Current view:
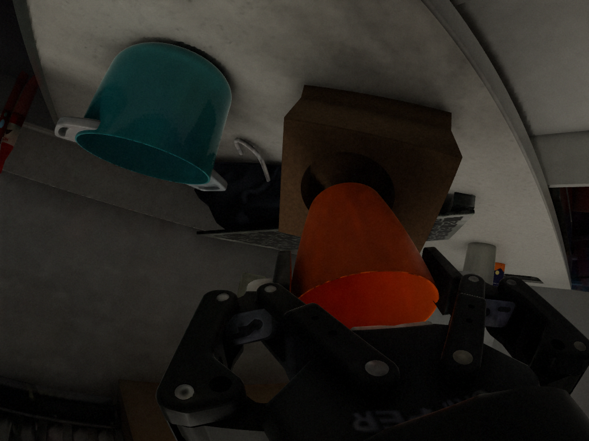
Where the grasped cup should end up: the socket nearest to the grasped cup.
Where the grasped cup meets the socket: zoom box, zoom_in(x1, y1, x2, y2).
zoom_in(230, 110, 470, 350)
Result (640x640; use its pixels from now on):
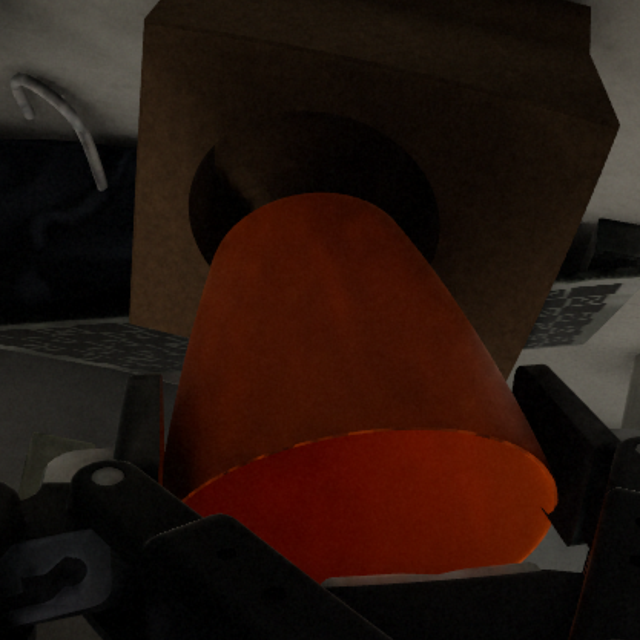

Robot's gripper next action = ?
Tilt the grasped cup's rear end 16° left, pivoting on its leading end. Move the grasped cup 2.2 mm left and 9.0 mm to the near side. Then push it straight in.

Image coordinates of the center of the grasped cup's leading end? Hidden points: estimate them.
(310, 271)

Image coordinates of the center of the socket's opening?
(312, 225)

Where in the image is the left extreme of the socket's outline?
(188, 197)

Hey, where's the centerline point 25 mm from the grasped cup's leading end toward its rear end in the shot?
(324, 343)

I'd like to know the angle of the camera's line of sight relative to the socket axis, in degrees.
35

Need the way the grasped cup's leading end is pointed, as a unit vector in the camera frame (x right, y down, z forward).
[0.00, -0.68, 0.73]

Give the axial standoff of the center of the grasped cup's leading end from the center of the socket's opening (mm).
7.0

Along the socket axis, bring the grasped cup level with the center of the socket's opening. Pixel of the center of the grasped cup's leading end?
(314, 254)

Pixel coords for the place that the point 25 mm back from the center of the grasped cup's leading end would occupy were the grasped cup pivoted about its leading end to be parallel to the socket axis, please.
(295, 337)

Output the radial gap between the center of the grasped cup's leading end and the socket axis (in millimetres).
9.3
